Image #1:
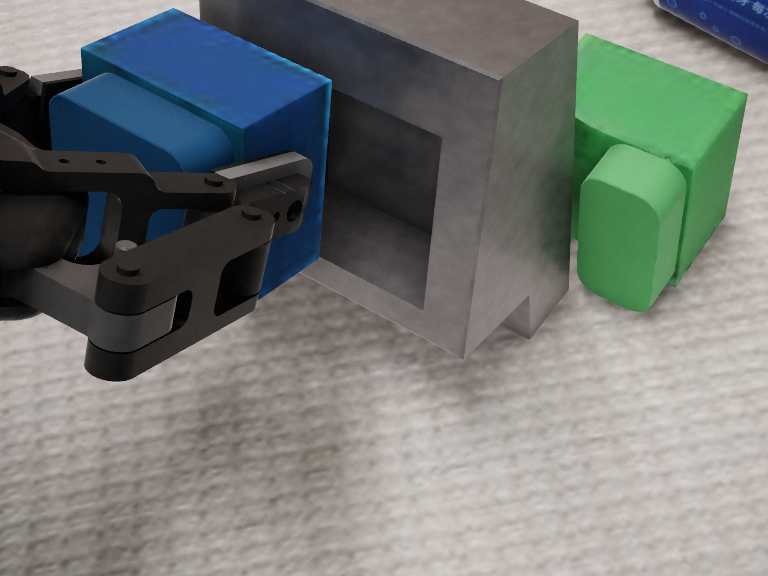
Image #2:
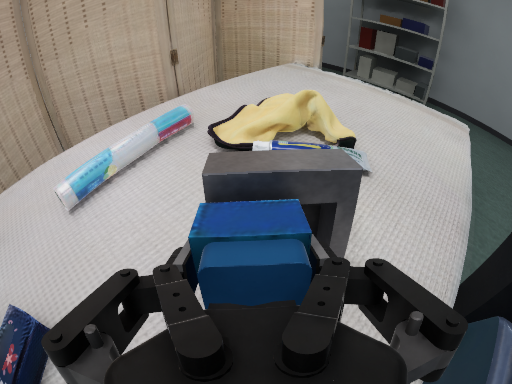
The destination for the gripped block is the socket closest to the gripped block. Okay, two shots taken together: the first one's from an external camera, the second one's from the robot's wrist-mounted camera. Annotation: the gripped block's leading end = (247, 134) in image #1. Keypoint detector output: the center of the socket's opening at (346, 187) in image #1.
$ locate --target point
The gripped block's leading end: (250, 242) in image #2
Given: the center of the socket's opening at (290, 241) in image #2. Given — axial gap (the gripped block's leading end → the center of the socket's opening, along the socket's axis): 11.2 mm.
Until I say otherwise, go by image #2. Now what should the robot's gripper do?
Tilt the gripped block's tail end 3° away from the camera, pivoting on its leading end. Move the gripped block 29 mm right and 16 mm away from the camera. Then push it straight in.
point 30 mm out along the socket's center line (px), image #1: (285, 232)
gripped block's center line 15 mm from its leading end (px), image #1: (214, 153)
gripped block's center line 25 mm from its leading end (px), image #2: (251, 266)
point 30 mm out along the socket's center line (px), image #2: (298, 269)
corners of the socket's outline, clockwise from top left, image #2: (246, 207), (337, 202), (324, 267), (250, 274)
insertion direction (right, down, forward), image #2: [-0.06, -0.47, 0.88]
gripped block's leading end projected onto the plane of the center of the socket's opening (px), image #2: (250, 232)
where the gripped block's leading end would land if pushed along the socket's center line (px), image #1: (270, 119)
